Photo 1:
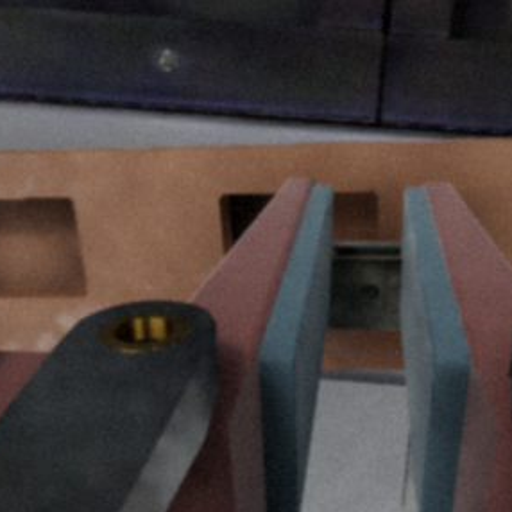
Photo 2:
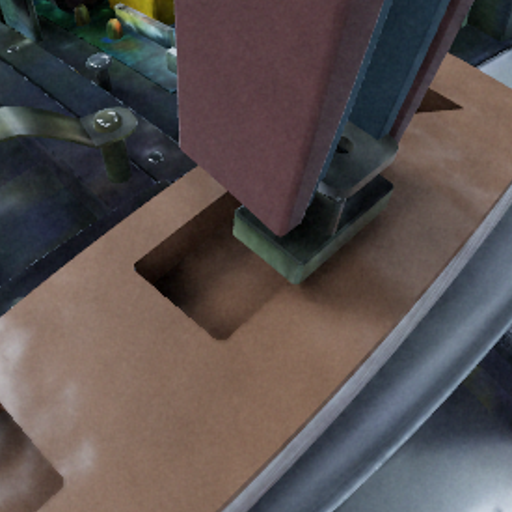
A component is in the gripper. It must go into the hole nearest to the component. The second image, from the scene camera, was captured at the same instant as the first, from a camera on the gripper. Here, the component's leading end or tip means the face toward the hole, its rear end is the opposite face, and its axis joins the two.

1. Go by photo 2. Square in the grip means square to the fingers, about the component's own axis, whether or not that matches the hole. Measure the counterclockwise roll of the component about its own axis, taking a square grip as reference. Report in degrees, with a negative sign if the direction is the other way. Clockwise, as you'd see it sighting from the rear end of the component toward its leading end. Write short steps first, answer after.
Across its leading end, its midline runs from (282, 194) to (346, 242)
Square in the fingers, that would run from (283, 193) to (345, 243)
So it's rolled about 1° counterclockwise
Answer: +1

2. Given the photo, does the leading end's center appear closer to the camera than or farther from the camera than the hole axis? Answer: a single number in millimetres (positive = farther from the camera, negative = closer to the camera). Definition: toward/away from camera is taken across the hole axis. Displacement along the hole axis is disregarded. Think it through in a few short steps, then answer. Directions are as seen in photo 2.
Leading end at (313, 217), hole at (243, 244)
Gap along the axis ≈ 2.4 mm
Pushed straight in, it lands at (311, 227)
Its miss has a component of 25.2 px farther from the camera
Scale that way ≈ 4.98 px/mm
Offset = 25.2 / 4.98 = 5.1 mm
Answer: +5.1

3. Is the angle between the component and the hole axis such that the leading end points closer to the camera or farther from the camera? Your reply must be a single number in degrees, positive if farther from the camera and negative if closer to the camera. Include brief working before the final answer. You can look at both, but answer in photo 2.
Leading end at (313, 217)
10 mm back along its center line: (325, 171)
If it were straight, that would be at (321, 170)
The difference has a component of 0.7 px closer to the camera
At about 4.86 px/mm, that's 0.7 / 4.86 = 0.1 mm
Its rear end leans asin(0.1 / 10) = 1° that way, so its leading end points farther from the camera
Answer: +1
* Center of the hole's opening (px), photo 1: (300, 244)
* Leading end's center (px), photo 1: (354, 275)
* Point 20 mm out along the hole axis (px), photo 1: (285, 265)
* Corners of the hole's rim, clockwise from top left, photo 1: (218, 194), (377, 191), (378, 293), (227, 295)
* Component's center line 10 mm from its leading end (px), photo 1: (353, 290)
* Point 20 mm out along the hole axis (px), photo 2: (245, 144)
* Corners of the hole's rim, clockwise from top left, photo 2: (130, 266), (259, 167), (348, 226), (220, 344)
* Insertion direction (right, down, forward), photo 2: [0.08, 0.45, 0.89]
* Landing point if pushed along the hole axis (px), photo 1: (354, 272)
